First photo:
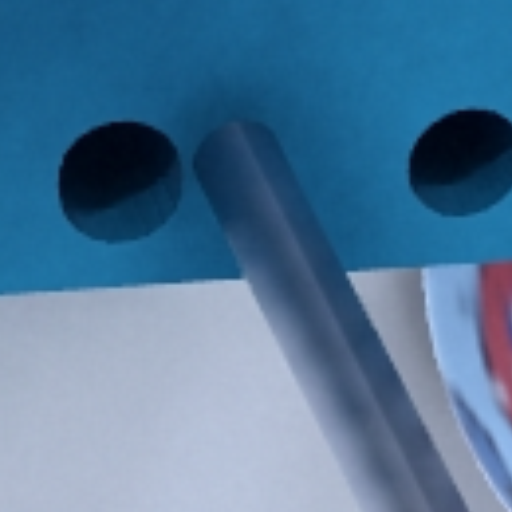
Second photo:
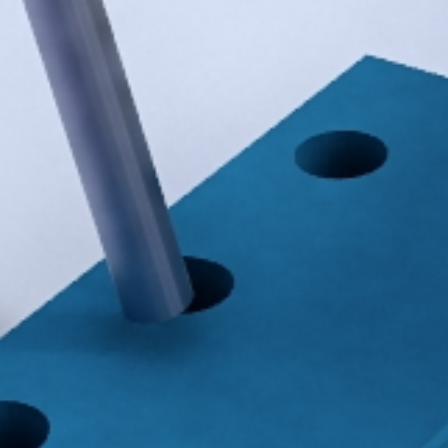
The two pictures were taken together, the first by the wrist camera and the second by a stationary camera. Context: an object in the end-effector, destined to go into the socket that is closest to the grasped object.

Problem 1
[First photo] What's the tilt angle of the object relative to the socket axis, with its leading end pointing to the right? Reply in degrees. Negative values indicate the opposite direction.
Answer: -1
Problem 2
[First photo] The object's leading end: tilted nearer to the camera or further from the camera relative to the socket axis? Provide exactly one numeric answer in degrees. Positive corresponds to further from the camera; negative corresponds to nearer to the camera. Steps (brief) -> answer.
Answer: If it were straight, the object would be seen about 31° from end-on
It's seen about 40° from end-on
Its rear end leans 40 - 31 = 9° further from the camera, so its leading end points nearer to the camera
Final answer: -9
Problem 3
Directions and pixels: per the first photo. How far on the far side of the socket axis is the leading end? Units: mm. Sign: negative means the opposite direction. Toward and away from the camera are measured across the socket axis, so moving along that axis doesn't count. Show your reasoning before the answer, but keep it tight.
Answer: The first photo: leading end at [235, 154], socket at [121, 182]
The second photo: leading end at [158, 305], socket at [179, 284]
Let g be the gap along the axis, d the offset away from the first photo's camera, and s the offset to the right in the first photo
s ≈ 7.8 mm
In the first photo it looks 1.2 mm out along the axis: 0.51 g + 0.86 d - 0.03 s = 1.2
In the second photo it looks -1.5 mm out along the axis: 0.84 g + 0.14 d - 0.53 s = -1.5
Solving: g = 3.2 mm, d = -0.2 mm
Final answer: -0.2
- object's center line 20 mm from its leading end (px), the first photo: [330, 335]
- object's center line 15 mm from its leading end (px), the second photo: [115, 149]
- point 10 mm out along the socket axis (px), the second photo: [171, 183]
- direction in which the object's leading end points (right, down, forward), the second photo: [0.23, 0.88, 0.42]
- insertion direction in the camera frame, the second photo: [0.08, 0.89, 0.44]
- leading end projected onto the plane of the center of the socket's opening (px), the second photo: [161, 336]
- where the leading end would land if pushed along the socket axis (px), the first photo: [224, 133]
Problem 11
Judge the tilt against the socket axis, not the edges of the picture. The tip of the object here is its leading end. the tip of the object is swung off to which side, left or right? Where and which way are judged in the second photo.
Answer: right
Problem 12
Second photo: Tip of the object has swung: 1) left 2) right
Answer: 2
